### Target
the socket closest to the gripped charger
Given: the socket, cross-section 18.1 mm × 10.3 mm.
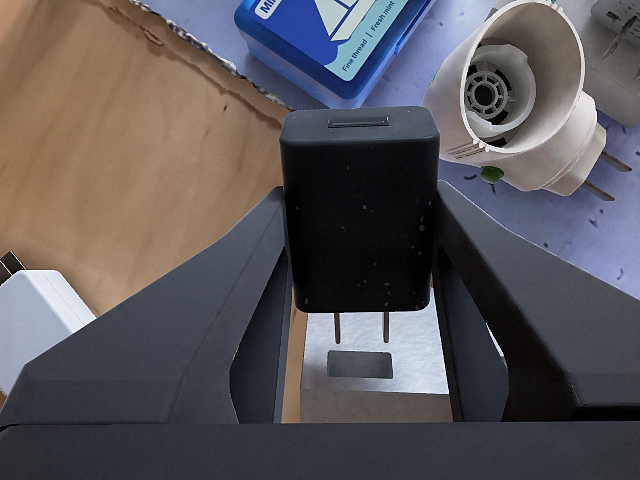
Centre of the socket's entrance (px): [359, 364]
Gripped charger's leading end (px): [361, 336]
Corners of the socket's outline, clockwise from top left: [327, 350], [391, 352], [393, 379], [326, 376]
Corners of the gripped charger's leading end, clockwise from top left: [335, 329], [387, 328], [388, 344], [335, 344]
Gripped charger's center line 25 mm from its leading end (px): [360, 258]
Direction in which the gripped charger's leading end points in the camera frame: [0.05, 0.85, 0.53]
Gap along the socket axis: 11 mm
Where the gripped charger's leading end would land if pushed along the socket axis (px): [359, 365]

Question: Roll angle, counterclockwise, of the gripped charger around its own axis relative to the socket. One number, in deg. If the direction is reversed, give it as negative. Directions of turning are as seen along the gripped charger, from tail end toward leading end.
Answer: 1

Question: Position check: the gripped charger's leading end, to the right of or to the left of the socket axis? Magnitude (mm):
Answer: 0 mm

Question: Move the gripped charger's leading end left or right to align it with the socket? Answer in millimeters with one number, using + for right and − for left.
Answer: 0

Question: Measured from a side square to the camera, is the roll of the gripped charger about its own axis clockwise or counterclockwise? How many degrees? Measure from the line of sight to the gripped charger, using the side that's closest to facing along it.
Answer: 1° counterclockwise

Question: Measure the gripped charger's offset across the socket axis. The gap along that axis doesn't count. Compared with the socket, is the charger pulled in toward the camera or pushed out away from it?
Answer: Pulled in

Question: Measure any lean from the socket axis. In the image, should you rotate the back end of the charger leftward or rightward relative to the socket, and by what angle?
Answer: Rightward, 3°
